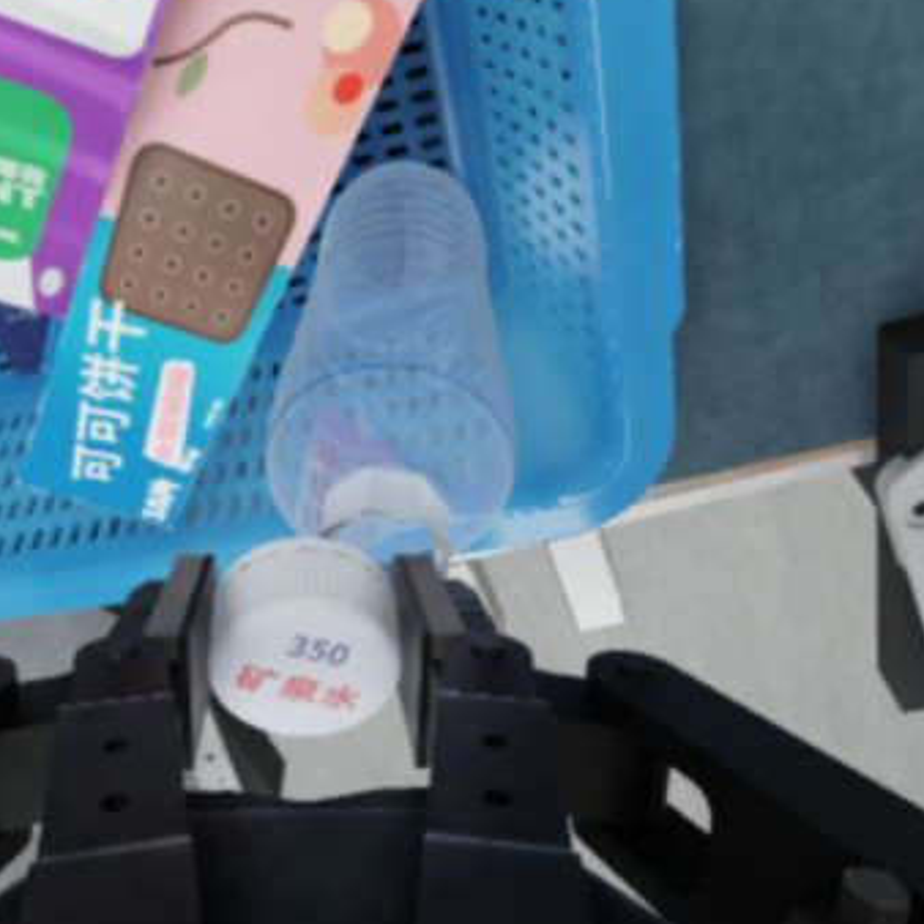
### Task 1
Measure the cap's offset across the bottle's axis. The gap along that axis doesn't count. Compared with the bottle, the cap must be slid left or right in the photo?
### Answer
Right
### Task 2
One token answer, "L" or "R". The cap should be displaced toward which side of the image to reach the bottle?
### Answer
R
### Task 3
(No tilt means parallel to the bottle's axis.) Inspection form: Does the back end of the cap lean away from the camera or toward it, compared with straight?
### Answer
The back end leans 2° toward the camera.
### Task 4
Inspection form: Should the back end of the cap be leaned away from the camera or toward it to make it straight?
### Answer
The back end should be leaned 2° away from the camera.
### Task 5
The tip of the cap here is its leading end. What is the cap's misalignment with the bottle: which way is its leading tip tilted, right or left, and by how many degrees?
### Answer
Left, 7 degrees
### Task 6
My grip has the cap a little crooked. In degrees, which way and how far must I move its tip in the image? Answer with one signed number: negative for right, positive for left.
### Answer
-7°
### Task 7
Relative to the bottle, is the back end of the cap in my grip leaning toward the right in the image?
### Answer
Yes
